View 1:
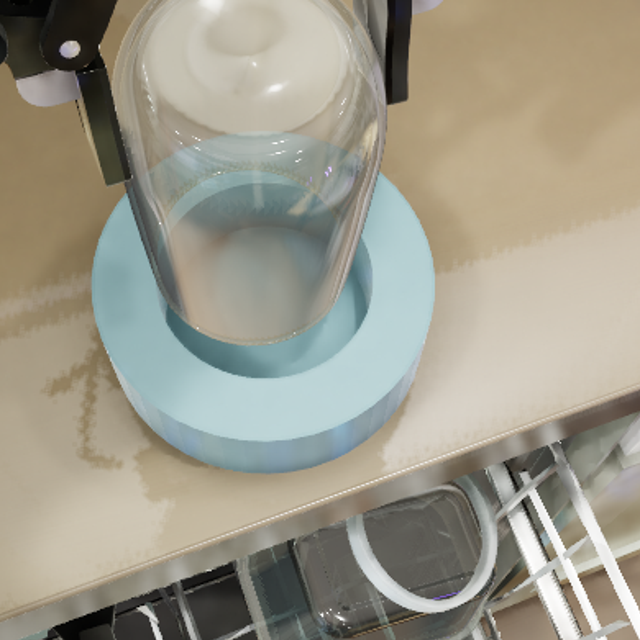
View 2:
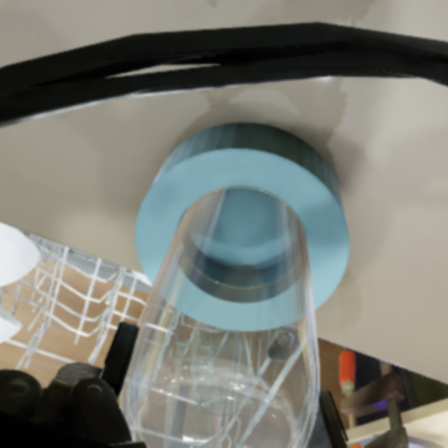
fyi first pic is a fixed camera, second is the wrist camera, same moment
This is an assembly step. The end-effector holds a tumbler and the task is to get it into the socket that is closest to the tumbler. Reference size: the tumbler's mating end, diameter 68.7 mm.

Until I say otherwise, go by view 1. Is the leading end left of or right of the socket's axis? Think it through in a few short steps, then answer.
Leading end at (251, 254), socket at (265, 277)
Gap along the axis ≈ 3.6 mm
Pushed straight in, it lands at (252, 259)
Its miss has a component of 11.9 px left
Scale that way ≈ 3.0 px/mm
Offset = 11.9 / 3.0 = 4.0 mm
=> Left
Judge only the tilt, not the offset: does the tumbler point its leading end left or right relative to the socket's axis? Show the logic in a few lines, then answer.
Leading end at (251, 254)
50 mm back along its center line: (251, 184)
If it were straight, that would be at (245, 178)
The difference has a component of 5.6 px right
At about 3.44 px/mm, that's 5.6 / 3.44 = 1.6 mm
Its back end leans asin(1.6 / 50) = 2° that way, so its leading end points left
=> Left
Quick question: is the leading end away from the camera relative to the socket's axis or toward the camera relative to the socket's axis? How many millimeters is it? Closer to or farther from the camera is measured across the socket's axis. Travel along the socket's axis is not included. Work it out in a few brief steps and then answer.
View 1: leading end at (251, 254), socket at (265, 277)
View 2: leading end at (241, 239), socket at (240, 249)
Let g be the gap along the axis, d the offset away from view 1's camera, and s the offset to the right in view 1
s ≈ -4.0 mm
In view 1 it looks 7.9 mm out along the axis: 0.43 g + 0.9 d + 0.01 s = 7.9
In view 2 it looks -4.9 mm out along the axis: 0.55 g - 0.73 d + 0.41 s = -4.9
Solving: g = 3.5 mm, d = 7.1 mm
=> Away, 7.1 mm
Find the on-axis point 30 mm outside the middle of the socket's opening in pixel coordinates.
(262, 236)
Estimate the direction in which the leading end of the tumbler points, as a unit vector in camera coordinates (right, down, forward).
[-0.12, 0.30, 0.95]
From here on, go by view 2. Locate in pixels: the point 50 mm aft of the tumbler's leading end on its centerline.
(232, 306)
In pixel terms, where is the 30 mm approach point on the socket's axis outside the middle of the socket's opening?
(234, 283)
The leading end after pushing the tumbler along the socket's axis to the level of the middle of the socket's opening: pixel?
(242, 236)
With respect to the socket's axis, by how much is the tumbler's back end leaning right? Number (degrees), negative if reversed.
+1
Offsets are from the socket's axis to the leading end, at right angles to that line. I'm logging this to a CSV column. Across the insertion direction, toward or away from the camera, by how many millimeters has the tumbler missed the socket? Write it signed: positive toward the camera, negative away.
8.2
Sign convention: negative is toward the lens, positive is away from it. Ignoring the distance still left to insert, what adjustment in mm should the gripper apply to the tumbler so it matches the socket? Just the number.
8.2
